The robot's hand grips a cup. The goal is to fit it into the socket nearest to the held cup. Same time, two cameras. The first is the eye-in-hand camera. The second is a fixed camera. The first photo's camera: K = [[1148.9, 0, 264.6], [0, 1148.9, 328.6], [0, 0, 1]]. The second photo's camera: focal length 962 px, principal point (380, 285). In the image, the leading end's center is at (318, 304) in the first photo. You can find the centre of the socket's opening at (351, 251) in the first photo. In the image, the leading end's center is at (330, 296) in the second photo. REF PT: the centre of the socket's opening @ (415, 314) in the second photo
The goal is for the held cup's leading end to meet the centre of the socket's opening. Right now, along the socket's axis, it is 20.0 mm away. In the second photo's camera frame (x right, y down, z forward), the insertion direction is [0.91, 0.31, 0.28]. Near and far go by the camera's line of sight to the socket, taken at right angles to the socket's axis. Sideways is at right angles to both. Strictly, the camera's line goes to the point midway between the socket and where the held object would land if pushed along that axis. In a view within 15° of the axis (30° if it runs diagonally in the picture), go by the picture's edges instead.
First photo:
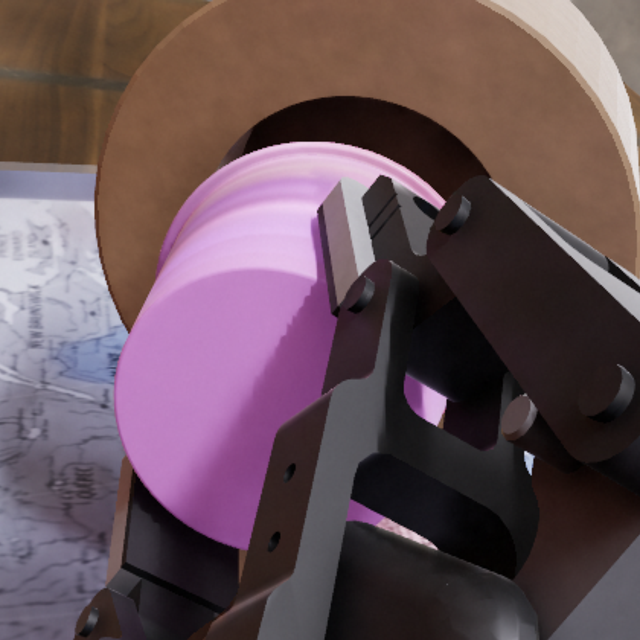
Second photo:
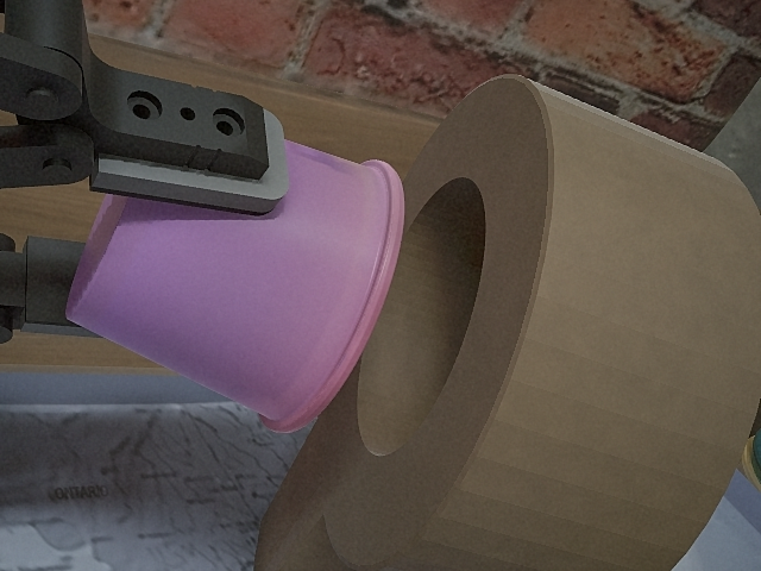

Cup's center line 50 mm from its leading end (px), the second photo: (128, 214)
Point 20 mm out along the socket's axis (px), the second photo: (337, 288)
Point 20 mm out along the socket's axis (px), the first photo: (332, 289)
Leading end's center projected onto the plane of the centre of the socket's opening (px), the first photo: (338, 266)
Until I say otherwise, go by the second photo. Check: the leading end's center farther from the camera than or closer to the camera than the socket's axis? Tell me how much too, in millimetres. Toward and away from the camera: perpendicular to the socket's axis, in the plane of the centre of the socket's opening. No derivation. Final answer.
Farther, 4.0 mm
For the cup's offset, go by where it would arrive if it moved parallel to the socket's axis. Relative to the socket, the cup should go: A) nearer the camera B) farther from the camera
A
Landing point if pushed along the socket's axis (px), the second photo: (406, 321)
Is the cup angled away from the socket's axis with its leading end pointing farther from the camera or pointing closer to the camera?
Farther
